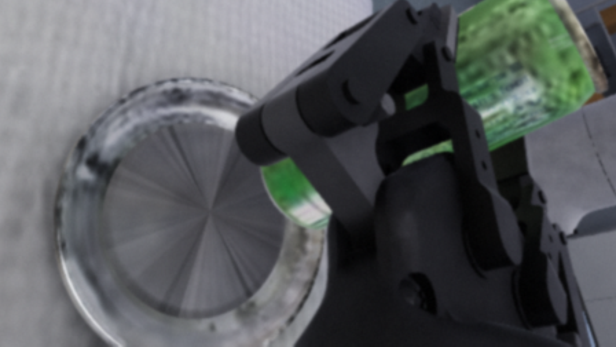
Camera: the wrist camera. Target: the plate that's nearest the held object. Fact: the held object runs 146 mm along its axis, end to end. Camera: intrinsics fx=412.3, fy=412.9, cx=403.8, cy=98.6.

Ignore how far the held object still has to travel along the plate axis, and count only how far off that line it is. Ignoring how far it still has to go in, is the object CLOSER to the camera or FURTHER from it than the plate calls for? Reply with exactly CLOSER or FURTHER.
FURTHER
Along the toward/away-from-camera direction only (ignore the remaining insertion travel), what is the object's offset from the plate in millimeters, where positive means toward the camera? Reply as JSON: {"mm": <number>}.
{"mm": -22}
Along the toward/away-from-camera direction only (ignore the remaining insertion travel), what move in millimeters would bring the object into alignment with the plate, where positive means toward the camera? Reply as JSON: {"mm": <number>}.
{"mm": 22}
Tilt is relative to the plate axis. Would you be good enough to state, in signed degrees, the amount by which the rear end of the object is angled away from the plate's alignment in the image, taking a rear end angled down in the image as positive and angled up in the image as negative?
-5°
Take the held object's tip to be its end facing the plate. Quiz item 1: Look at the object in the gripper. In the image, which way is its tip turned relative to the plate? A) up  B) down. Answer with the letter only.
B
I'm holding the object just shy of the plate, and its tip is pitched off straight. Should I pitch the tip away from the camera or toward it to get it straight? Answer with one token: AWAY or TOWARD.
AWAY
